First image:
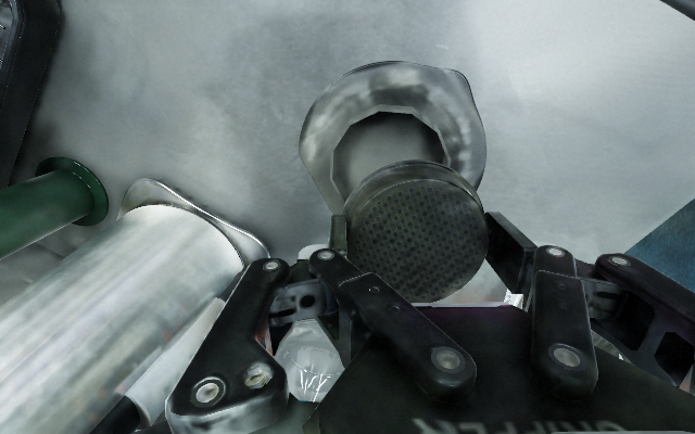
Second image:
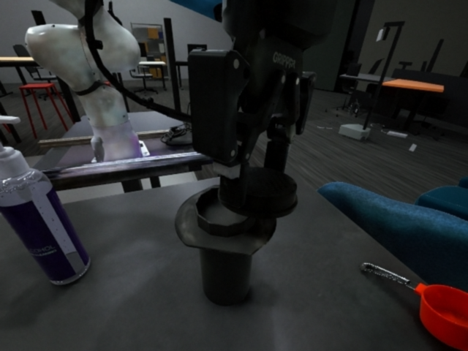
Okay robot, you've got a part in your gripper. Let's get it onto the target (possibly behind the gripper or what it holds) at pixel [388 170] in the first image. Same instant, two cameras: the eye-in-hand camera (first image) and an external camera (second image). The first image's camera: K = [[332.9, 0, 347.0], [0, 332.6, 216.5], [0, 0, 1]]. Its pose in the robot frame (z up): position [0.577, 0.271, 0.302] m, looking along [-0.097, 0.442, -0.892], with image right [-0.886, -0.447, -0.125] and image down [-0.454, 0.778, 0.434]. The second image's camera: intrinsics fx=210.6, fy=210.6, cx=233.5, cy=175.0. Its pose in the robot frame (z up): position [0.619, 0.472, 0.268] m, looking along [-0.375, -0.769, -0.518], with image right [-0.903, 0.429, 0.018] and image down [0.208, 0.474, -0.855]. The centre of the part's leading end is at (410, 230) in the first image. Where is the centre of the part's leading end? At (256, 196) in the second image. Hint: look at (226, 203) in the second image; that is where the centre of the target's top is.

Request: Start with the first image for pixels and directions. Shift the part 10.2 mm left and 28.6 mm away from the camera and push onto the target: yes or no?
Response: No. That move goes the wrong way. Tilt the part's tail end 8° left, pivoting on its leading end. Shift the part 10.2 mm left and 28.6 mm towards the camera. Then push it straight on.
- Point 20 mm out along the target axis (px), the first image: (387, 183)
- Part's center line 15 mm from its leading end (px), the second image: (258, 182)
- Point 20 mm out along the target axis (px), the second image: (225, 186)
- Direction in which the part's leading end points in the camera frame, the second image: [-0.07, 0.92, 0.39]
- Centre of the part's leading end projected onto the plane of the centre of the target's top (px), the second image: (255, 207)
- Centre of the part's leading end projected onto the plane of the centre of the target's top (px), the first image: (409, 218)

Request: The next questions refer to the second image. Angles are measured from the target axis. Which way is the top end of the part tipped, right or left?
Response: It's tipped right.

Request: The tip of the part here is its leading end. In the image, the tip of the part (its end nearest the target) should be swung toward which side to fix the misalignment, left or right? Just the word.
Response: right
